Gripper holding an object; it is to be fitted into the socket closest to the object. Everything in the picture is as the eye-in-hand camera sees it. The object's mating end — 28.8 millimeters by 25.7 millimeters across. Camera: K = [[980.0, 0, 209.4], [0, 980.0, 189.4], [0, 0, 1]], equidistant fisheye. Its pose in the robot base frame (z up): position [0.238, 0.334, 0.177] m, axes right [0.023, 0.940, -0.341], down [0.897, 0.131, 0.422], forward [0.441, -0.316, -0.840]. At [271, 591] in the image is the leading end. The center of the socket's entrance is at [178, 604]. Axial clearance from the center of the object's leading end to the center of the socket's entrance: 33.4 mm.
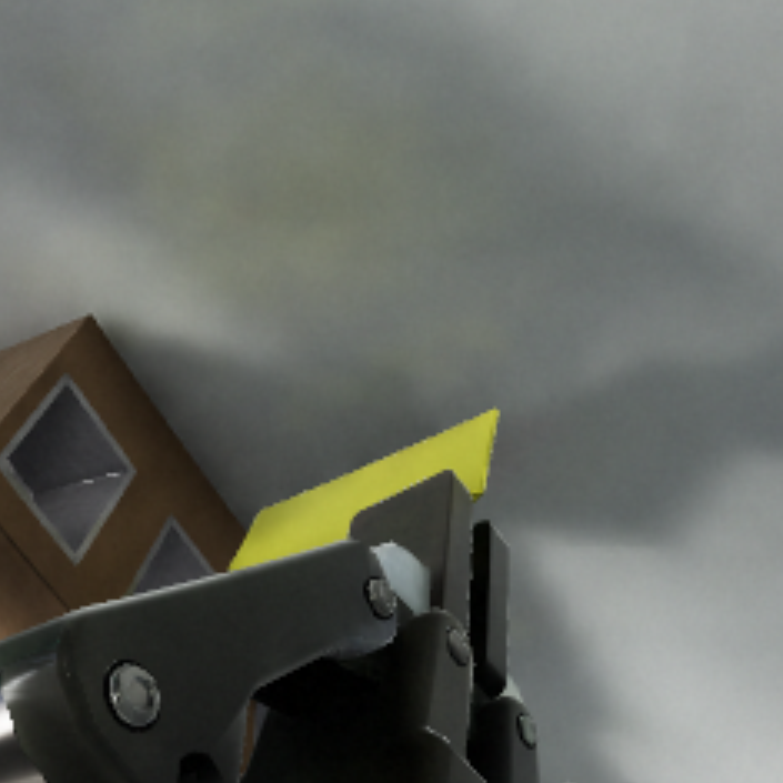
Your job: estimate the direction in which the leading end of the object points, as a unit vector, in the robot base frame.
[0.61, -0.79, 0.07]
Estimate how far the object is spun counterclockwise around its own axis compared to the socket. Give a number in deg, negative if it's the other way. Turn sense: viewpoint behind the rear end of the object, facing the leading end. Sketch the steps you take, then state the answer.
Across its leading end, its midline runs from [238, 548] to [302, 632]
Matched to the socket, that would run from [236, 552] to [303, 627]
So it's rolled about 6° clockwise
=> -6
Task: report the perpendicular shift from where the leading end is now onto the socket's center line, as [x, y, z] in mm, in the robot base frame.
[4.9, 3.1, -7.7]
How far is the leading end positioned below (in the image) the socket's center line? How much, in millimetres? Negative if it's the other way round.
0.7
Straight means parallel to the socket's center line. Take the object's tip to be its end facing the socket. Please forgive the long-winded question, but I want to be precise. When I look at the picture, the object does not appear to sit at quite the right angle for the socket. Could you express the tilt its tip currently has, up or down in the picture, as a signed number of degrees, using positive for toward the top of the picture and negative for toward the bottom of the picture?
-6°
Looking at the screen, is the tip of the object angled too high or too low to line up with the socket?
Too low
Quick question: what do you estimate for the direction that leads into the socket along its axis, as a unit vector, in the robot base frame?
[0.54, -0.84, 0.00]
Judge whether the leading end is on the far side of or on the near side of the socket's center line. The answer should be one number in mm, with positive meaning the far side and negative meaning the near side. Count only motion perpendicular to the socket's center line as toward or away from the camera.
-9.6
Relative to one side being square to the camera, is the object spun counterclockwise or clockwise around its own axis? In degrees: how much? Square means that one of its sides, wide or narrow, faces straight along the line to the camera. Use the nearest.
31° counterclockwise
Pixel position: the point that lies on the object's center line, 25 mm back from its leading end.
[369, 558]
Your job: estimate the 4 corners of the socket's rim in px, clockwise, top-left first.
[171, 524], [228, 596], [186, 684], [123, 611]
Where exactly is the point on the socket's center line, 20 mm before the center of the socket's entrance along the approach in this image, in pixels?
[245, 592]
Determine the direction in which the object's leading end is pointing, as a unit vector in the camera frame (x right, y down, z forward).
[-0.75, 0.47, 0.46]
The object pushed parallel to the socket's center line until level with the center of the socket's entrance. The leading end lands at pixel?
[153, 610]
